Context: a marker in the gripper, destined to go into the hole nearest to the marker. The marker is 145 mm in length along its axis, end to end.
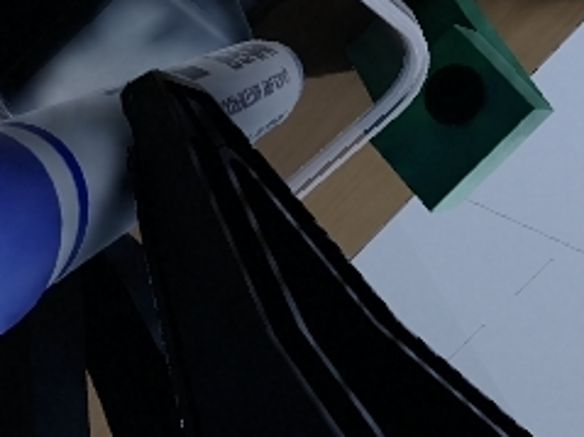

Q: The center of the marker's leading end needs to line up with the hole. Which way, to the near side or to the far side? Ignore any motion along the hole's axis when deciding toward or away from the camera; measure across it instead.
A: Near side

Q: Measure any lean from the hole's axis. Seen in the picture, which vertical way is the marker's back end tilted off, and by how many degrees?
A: Down, 9°

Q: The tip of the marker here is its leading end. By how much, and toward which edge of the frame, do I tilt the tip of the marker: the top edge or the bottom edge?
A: 9° toward the bottom edge

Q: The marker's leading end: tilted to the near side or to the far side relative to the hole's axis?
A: Far side

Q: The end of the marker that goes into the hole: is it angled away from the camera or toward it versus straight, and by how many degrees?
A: Away from the camera, 11°
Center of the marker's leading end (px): (265, 80)
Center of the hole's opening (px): (453, 94)
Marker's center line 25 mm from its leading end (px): (226, 100)
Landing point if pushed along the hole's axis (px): (442, 99)
